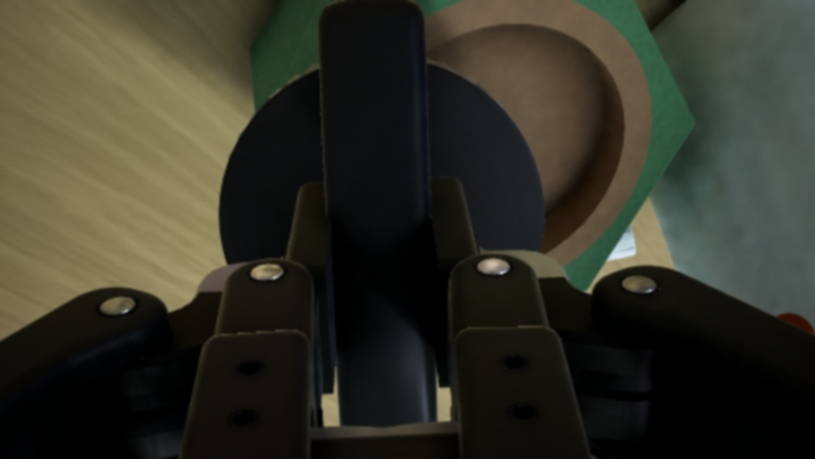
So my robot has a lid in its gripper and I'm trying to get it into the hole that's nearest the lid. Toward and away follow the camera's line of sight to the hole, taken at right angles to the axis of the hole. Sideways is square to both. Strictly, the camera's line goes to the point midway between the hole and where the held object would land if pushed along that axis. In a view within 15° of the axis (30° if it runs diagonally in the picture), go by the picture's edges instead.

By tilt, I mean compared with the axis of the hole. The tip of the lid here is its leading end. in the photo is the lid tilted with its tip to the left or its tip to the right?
right
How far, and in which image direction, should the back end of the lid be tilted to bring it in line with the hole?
3° to the right
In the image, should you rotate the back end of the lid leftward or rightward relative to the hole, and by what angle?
Rightward, 3°
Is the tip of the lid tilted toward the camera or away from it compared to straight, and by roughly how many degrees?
Away from the camera, 21°
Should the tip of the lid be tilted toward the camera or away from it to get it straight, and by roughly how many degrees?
Toward the camera, 21°
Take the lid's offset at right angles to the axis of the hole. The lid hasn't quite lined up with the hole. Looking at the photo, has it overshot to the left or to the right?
It has overshot to the left.
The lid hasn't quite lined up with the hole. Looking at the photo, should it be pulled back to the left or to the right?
It should be pulled back to the right.
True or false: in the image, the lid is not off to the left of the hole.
False
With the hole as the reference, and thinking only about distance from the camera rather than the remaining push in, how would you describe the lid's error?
Closer to the camera than the target
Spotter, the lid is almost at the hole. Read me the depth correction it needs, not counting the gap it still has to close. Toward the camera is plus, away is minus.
-16.5 mm
